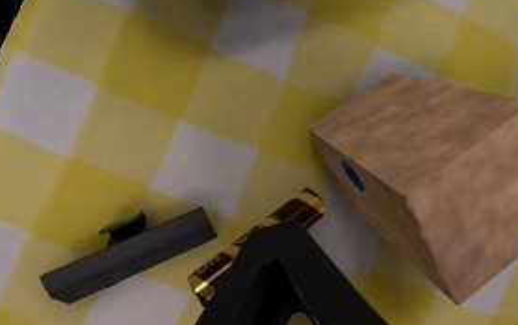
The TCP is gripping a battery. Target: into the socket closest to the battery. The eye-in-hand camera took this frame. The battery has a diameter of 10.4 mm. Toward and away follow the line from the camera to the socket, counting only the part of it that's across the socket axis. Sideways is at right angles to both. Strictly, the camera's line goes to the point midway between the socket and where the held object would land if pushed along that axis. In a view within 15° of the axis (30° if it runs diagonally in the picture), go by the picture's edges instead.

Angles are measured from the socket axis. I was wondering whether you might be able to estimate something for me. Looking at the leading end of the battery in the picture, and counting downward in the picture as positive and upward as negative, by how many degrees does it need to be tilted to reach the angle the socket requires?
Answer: +3°
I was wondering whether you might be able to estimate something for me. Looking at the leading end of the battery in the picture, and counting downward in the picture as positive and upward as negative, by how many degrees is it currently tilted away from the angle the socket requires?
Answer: -3°
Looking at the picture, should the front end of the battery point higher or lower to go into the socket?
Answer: lower
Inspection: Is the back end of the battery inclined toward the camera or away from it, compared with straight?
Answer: The back end is inclined 12° toward the camera.
